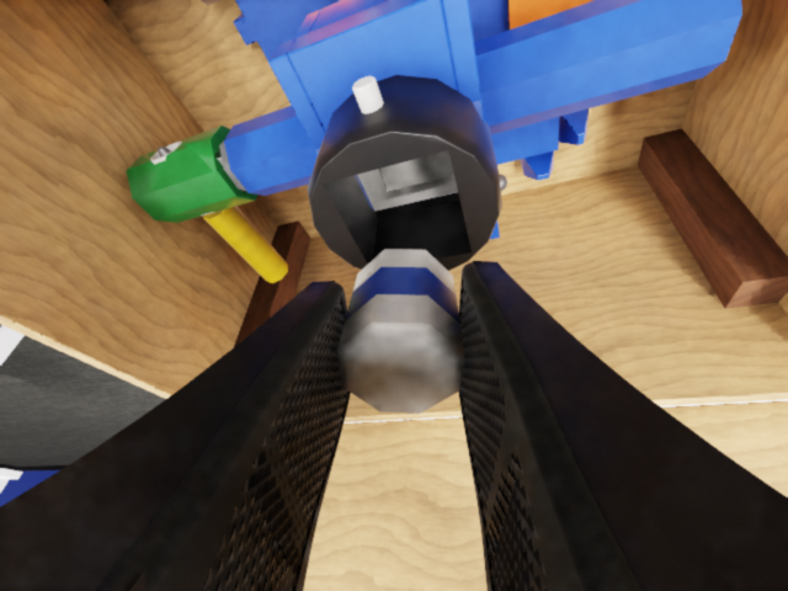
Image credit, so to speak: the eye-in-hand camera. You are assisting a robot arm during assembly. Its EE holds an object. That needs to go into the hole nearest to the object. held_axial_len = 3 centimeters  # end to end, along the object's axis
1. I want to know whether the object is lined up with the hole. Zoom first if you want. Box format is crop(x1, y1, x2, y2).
crop(120, 30, 590, 500)
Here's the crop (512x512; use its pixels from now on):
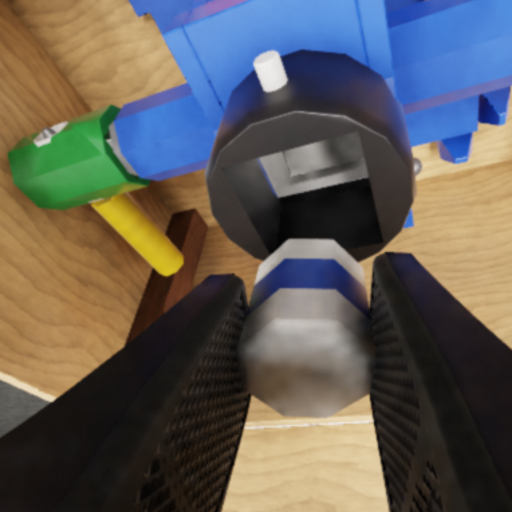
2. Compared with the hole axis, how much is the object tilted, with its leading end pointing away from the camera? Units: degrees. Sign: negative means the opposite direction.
19
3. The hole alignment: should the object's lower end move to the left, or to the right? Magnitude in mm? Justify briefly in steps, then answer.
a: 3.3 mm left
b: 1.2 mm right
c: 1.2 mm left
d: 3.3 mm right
Leading end at (310,279), hole at (308,208)
Gap along the axis ≈ 11.6 mm
Pushed straight in, it lands at (312,241)
Its miss has a component of 5.3 px to the right
Scale that way ≈ 4.34 px/mm
Offset = 5.3 / 4.34 = 1.2 mm
Final answer: c
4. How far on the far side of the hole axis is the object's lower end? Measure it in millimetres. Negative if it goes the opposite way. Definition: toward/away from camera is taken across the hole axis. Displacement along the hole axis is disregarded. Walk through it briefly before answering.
Leading end at (310,279), hole at (308,208)
Gap along the axis ≈ 11.6 mm
Pushed straight in, it lands at (312,241)
Its miss has a component of 32.7 px further from the camera
Scale that way ≈ 3.16 px/mm
Offset = 32.7 / 3.16 = 10.3 mm
Final answer: 10.3
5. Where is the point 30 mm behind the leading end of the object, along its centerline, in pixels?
(305,381)
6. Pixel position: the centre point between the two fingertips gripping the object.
(308,320)
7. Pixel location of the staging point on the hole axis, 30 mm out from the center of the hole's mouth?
(302,325)
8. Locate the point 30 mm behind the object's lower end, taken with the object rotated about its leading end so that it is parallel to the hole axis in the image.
(304,412)
